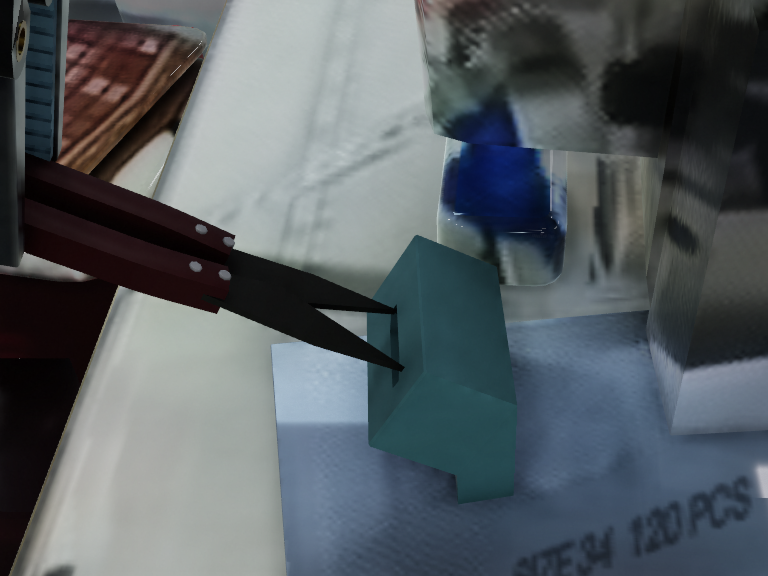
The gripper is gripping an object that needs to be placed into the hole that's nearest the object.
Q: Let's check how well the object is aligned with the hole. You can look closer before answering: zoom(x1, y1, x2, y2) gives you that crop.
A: zoom(40, 110, 460, 530)
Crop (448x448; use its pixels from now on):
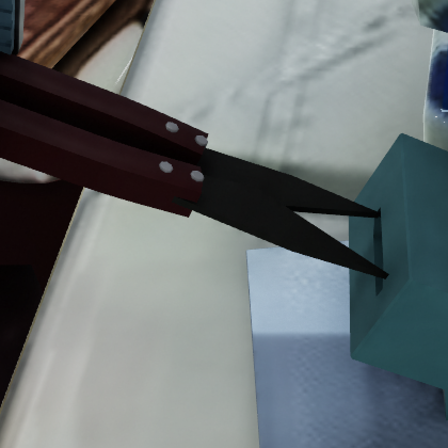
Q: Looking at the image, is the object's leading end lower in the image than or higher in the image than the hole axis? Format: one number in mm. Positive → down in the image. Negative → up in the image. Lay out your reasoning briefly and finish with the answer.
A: Leading end at [383, 245], hole at [378, 250]
Gap along the axis ≈ 0.2 mm
Pushed straight in, it lands at [384, 245]
Its miss has a component of 6.8 px up in the image
Scale that way ≈ 4.55 px/mm
Offset = 6.8 / 4.55 = 1.5 mm
Answer: -1.5
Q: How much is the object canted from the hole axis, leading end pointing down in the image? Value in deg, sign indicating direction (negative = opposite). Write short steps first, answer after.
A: Leading end at [383, 245]
50 mm back along its center line: [168, 166]
If it were straight, that would be at [169, 166]
The difference has a component of 0.7 px down in the image
At about 4.85 px/mm, that's 0.7 / 4.85 = 0.1 mm
Its back end leans asin(0.1 / 50) = 0° that way
Answer: 0
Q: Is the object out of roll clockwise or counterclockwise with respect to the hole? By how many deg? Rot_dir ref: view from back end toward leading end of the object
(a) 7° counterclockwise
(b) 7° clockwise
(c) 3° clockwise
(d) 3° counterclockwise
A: a
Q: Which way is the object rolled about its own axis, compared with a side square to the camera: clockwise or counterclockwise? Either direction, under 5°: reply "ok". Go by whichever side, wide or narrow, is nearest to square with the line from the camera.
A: Clockwise
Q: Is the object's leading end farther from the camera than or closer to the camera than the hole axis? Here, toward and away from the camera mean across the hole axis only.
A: Closer
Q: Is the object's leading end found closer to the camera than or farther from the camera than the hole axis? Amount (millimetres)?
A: Closer, 2.3 mm
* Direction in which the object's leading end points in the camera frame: [0.89, 0.34, 0.31]
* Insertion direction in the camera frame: [0.89, 0.34, 0.32]
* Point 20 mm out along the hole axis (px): [296, 220]
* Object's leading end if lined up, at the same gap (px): [377, 250]
